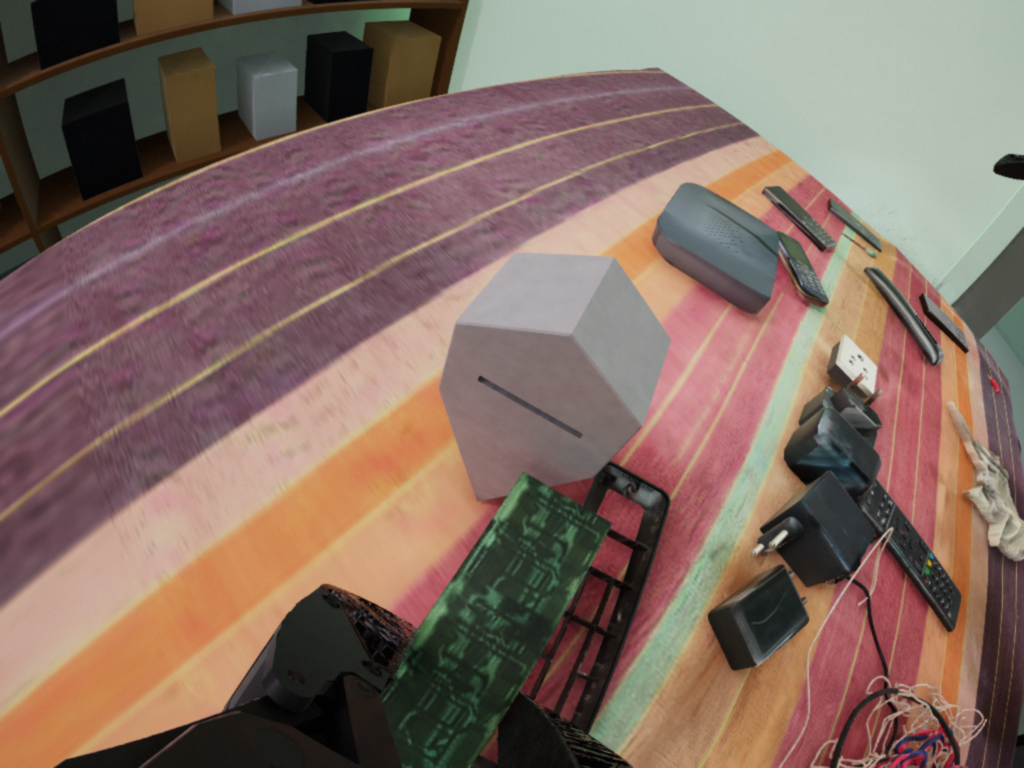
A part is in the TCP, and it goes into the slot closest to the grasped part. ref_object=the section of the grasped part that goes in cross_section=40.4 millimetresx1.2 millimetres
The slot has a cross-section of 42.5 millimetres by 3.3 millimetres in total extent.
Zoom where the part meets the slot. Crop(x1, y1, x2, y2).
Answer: crop(240, 148, 860, 768)
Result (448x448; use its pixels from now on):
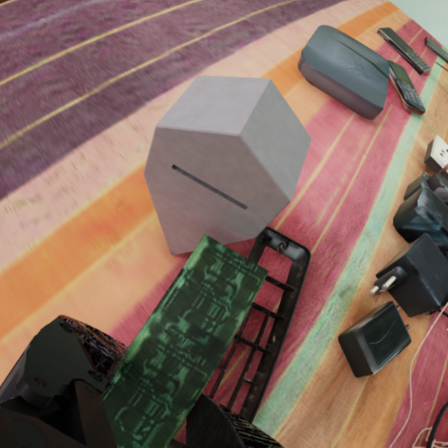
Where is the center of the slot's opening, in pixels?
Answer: x=209, y=187
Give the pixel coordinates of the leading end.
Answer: x=236, y=252
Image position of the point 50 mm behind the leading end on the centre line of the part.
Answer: x=189, y=331
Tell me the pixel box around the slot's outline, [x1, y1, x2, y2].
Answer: [171, 164, 248, 210]
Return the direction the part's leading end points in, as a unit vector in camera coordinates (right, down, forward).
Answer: [0.50, -0.67, 0.56]
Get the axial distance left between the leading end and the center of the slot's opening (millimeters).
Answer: 10.0 mm
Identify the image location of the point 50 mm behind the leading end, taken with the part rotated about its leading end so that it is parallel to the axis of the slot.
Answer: x=197, y=334
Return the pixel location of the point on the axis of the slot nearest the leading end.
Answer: x=201, y=202
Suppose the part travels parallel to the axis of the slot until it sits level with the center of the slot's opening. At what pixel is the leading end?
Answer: x=243, y=238
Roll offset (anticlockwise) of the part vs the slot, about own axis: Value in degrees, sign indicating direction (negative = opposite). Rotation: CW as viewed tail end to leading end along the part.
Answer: +5.6
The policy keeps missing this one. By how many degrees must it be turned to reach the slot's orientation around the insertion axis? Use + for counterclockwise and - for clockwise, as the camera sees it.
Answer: -5.6°
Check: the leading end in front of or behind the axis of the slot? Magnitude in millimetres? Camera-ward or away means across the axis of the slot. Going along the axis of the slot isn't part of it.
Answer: behind, 28.4 mm
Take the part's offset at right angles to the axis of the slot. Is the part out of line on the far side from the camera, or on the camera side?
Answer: On the far side from the camera, 28.4 mm.
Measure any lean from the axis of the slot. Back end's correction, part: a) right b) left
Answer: a
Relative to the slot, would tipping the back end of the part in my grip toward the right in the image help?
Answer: Yes
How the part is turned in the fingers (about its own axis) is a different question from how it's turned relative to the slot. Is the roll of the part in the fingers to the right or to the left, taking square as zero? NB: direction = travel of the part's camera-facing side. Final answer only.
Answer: left
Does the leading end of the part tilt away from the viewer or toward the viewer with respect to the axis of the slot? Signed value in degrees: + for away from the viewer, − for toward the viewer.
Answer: -3.2
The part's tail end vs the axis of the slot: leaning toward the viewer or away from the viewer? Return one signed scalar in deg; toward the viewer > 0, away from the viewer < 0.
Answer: -3.2
